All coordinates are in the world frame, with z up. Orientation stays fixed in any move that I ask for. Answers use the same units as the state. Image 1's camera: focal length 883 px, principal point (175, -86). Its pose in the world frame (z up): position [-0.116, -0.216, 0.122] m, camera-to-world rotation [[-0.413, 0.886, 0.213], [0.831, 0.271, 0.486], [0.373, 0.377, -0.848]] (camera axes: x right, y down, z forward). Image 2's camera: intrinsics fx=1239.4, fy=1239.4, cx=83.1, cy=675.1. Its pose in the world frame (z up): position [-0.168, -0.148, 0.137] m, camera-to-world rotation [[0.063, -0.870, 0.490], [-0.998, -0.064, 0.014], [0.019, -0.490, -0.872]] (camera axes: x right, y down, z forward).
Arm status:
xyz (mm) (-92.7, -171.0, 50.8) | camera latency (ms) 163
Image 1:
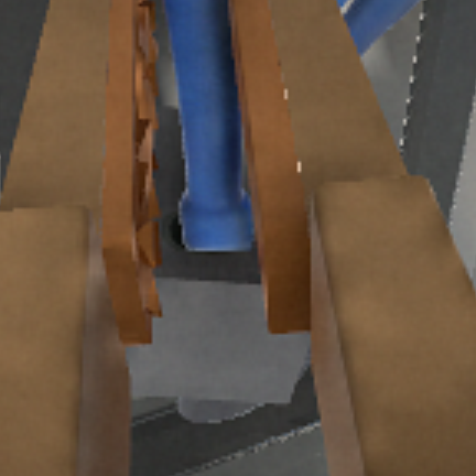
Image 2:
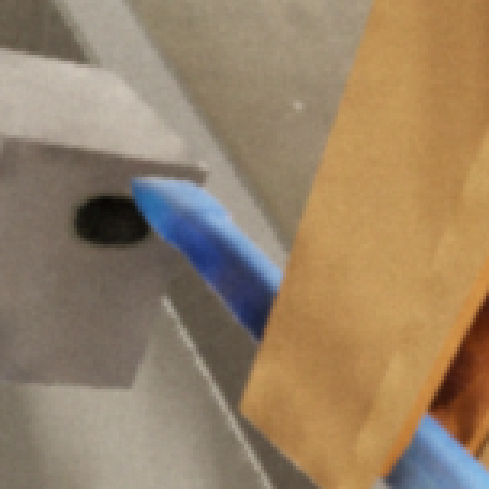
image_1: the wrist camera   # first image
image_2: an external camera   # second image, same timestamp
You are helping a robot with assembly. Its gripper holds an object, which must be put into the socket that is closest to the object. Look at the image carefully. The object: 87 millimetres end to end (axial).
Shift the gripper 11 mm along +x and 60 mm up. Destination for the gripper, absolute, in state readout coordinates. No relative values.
(-81.7, -171.0, 110.8)

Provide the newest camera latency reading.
163 ms

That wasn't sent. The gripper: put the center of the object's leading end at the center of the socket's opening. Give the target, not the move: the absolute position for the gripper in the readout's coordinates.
(-88.7, -166.8, 42.1)
